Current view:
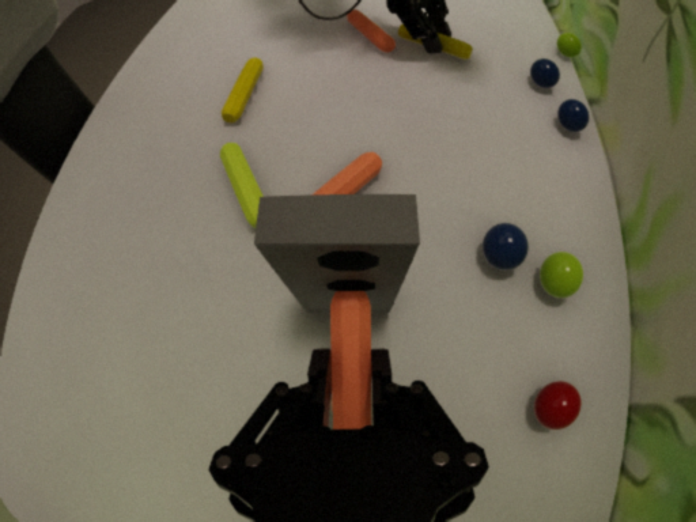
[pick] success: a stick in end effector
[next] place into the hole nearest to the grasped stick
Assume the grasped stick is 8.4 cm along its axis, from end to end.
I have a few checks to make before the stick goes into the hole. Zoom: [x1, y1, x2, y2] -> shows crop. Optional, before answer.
[270, 210, 490, 430]
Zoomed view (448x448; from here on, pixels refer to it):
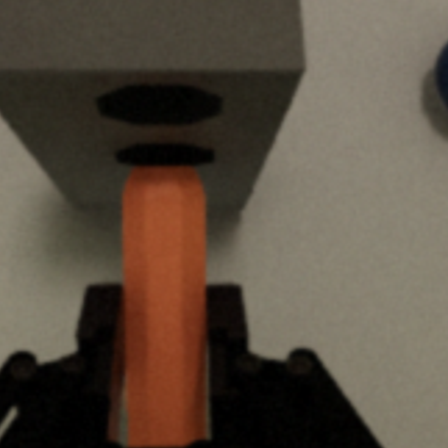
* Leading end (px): (163, 166)
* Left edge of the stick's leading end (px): (130, 166)
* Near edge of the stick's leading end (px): (163, 166)
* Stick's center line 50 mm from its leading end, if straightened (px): (162, 384)
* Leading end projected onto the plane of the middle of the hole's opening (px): (163, 154)
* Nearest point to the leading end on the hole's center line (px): (164, 168)

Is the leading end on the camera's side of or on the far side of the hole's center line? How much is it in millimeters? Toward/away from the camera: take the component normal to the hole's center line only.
Can't tell exactly from this view: somewhere between 10.0 mm to the camera's side and 1.0 mm to the far side. A closer look or another angle would help.

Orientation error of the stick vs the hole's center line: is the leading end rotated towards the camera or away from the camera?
Towards

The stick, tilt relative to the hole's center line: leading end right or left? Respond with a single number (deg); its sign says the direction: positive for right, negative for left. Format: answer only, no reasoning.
-1

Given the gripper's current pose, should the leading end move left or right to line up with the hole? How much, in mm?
Right, 0.3 mm
